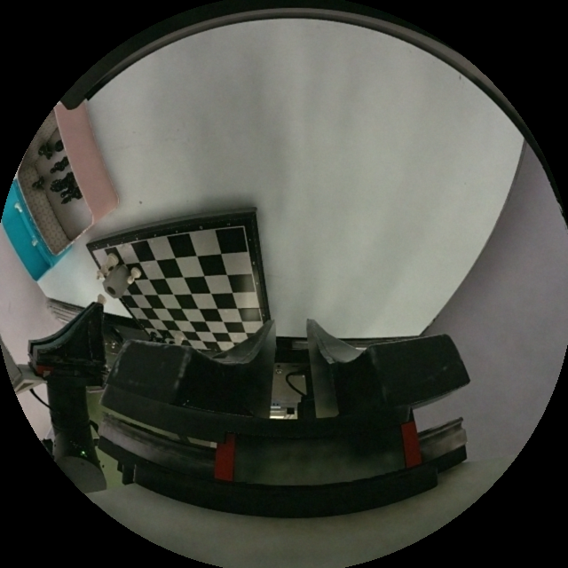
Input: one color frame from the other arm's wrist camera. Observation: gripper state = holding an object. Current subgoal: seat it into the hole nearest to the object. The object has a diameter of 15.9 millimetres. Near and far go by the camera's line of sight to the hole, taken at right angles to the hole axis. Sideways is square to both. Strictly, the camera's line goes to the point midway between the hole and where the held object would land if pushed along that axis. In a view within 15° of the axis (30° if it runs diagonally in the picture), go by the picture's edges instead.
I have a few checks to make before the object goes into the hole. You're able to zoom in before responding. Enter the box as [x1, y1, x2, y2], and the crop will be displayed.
[70, 260, 170, 360]
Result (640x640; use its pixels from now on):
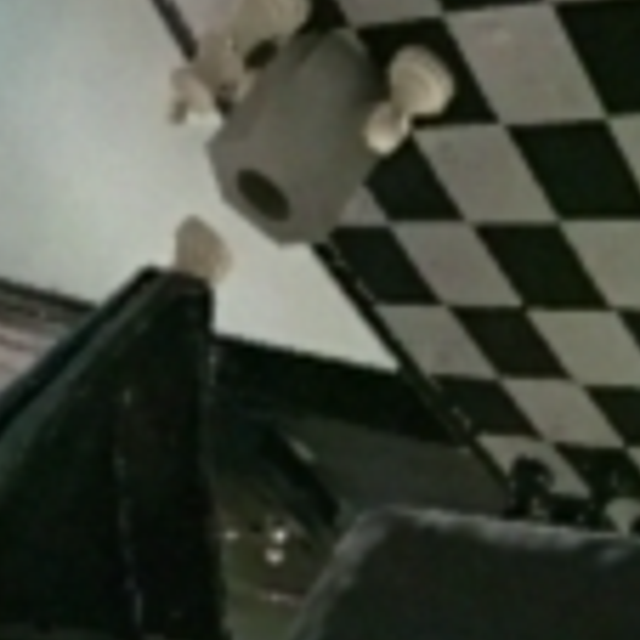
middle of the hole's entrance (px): [262, 195]
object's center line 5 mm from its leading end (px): [196, 258]
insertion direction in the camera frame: [0.00, -0.67, 0.74]
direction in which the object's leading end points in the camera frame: [0.12, -0.63, 0.77]
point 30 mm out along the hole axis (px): [196, 294]
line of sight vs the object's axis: 70°
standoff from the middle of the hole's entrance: 18 mm
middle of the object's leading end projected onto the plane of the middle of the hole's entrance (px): [250, 184]
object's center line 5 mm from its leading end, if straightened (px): [198, 259]
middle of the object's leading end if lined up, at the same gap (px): [223, 253]
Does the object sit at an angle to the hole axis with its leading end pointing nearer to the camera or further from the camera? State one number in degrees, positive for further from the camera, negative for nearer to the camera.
-4
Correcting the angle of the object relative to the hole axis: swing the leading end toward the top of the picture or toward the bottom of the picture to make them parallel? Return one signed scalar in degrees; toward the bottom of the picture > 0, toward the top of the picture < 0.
-6
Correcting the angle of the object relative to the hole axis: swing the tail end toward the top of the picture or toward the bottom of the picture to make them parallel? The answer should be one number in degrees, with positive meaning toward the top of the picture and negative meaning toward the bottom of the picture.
-6
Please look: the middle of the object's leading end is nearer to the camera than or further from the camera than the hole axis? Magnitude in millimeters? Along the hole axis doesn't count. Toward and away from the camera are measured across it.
Hard to tell from this view: somewhere between 3 mm nearer and 9 mm further. I'd look again from closer, or from another side.
